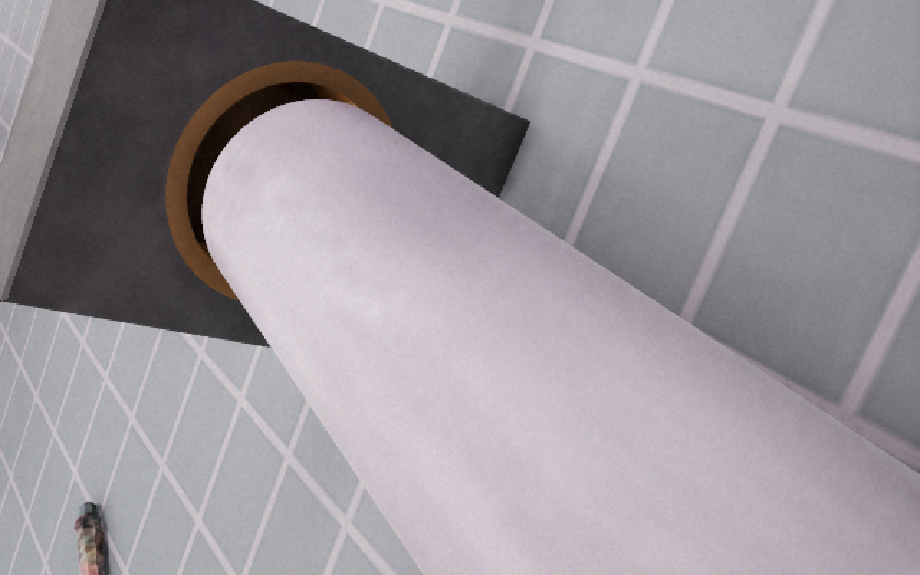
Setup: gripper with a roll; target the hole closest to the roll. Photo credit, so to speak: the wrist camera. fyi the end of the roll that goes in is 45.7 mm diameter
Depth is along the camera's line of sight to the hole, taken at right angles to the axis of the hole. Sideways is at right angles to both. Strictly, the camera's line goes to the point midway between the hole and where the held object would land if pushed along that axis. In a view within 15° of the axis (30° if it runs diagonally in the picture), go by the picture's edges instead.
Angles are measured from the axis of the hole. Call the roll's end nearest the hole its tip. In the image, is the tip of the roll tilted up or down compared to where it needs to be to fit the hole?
up

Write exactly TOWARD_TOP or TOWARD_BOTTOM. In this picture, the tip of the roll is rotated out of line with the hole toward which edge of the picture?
TOWARD_TOP

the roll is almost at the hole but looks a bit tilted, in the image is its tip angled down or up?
its tip is angled up.

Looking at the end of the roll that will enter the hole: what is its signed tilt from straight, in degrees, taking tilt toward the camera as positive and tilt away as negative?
-5.0°

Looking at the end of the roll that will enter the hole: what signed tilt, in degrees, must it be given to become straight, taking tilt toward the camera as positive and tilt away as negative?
5.0°

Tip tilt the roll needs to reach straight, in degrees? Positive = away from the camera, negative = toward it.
-5.0°

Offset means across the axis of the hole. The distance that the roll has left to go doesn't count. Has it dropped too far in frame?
Yes

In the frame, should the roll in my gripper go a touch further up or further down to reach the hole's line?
up

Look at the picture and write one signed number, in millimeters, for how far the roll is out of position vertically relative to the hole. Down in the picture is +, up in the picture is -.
+1 mm
